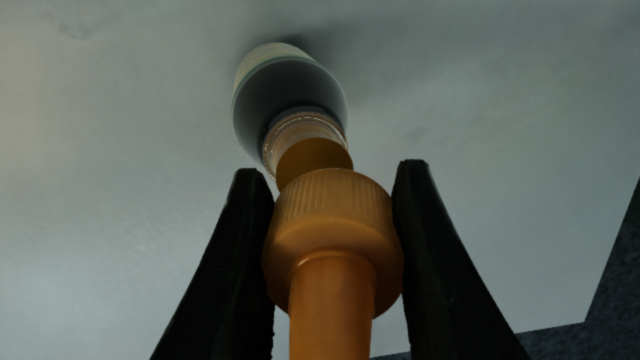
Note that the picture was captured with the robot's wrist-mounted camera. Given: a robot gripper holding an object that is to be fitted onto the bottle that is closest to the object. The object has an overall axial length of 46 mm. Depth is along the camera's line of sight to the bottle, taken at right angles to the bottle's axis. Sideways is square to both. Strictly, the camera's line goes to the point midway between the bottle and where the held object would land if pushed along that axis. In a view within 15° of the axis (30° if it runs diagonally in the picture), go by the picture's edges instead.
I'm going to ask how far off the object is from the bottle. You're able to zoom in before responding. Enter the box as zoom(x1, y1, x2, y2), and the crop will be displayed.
zoom(180, 50, 490, 360)
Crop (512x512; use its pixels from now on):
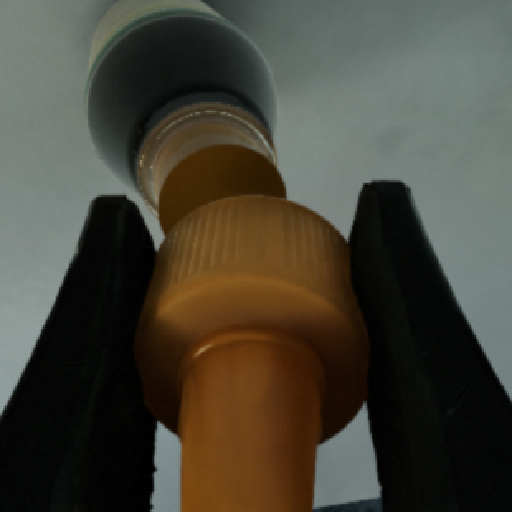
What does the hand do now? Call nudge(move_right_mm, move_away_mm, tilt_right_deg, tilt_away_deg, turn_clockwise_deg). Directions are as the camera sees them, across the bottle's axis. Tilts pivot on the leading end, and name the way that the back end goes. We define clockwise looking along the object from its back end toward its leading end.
nudge(0.3, 0.4, 14, 2, 0)
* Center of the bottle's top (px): [223, 207]
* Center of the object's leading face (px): [254, 286]
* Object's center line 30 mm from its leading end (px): [248, 447]
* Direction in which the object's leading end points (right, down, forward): [0.06, -0.47, 0.88]
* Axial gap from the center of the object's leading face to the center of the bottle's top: 30 mm
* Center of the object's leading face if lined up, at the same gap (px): [257, 287]
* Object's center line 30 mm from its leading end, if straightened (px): [315, 432]
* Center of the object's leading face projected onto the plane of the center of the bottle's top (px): [221, 206]
